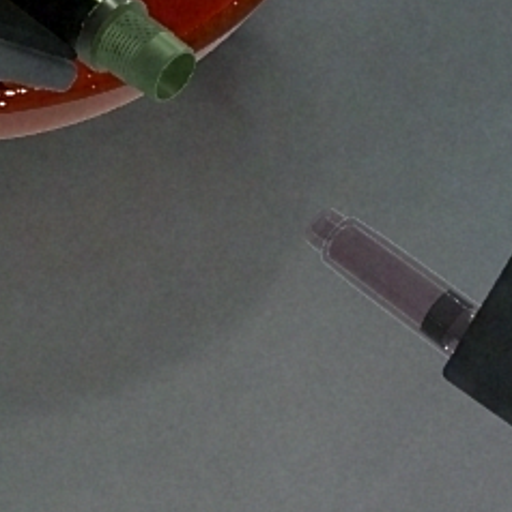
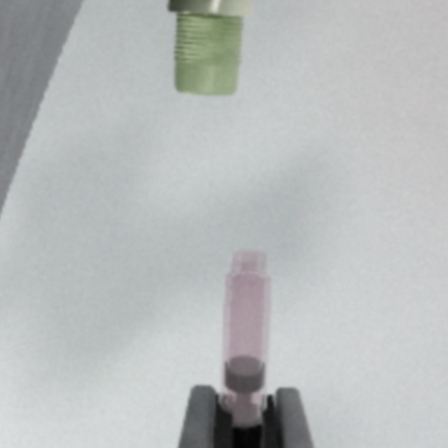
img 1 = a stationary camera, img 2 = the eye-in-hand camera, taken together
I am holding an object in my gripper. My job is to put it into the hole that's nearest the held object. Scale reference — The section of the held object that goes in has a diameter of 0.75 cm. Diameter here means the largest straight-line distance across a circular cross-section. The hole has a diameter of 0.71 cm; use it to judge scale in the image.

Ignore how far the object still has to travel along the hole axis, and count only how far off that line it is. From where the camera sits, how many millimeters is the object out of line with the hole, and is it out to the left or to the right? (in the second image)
7 mm, to the right

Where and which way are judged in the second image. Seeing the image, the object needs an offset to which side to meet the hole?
The left

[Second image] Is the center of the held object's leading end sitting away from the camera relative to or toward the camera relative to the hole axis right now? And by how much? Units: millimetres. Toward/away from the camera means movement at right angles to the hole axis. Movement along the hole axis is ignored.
away, 6 mm

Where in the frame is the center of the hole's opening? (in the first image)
(175, 76)

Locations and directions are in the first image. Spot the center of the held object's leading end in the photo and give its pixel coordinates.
(318, 224)

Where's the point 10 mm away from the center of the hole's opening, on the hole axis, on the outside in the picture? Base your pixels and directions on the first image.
(231, 116)

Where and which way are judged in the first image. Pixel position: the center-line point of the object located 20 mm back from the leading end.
(438, 312)

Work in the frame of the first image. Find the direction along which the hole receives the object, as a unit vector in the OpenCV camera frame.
[-0.77, -0.51, 0.38]

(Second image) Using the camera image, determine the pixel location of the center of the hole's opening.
(205, 91)

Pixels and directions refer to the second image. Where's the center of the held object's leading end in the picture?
(249, 255)

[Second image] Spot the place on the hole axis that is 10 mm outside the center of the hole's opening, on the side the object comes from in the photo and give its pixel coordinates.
(202, 164)

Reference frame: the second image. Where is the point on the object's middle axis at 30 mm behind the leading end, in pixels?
(243, 415)

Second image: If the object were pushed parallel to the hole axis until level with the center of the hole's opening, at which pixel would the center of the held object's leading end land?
(259, 89)

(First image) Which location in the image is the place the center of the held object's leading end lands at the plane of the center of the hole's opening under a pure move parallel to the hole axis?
(176, 122)

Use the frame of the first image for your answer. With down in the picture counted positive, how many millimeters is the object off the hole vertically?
5 mm
